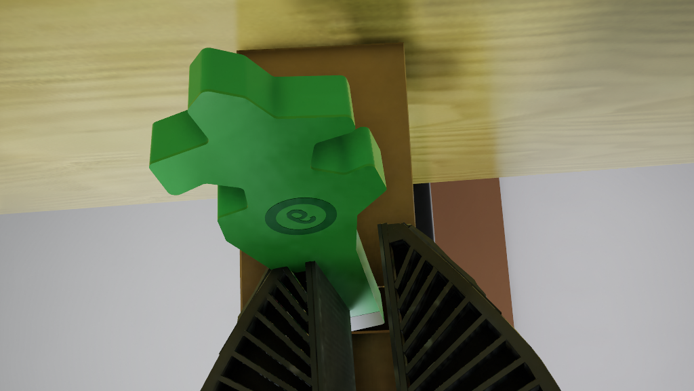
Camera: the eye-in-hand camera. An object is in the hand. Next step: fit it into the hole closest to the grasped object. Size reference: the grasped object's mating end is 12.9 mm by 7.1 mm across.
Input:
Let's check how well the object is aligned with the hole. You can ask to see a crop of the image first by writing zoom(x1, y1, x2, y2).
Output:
zoom(250, 151, 490, 391)
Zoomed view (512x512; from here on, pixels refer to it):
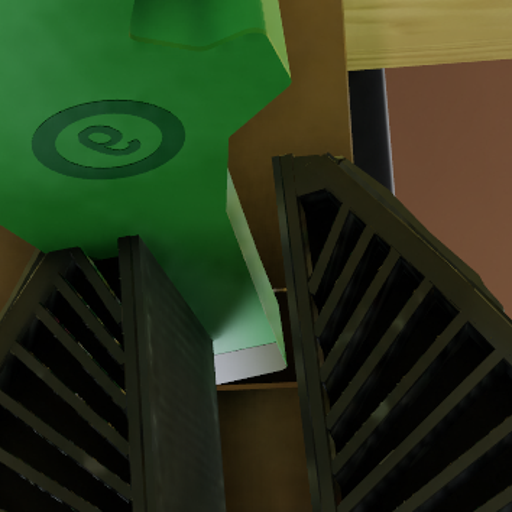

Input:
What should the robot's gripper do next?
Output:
Swing the object's tail end 10° right and 21° down in the image, pivoting on its leading end. Twist it 6° clockwise, as seen from its tail end. Shift the object 1.8 mm right and 1.4 mm up in the image. Then slide it straight in.
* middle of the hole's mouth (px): (241,339)
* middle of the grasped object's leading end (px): (224,353)
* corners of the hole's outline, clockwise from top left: (164,293), (313,287), (318,386), (168,392)
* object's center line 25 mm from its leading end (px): (174,259)
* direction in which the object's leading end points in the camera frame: [0.20, 0.51, 0.84]
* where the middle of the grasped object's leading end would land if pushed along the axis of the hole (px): (224,352)
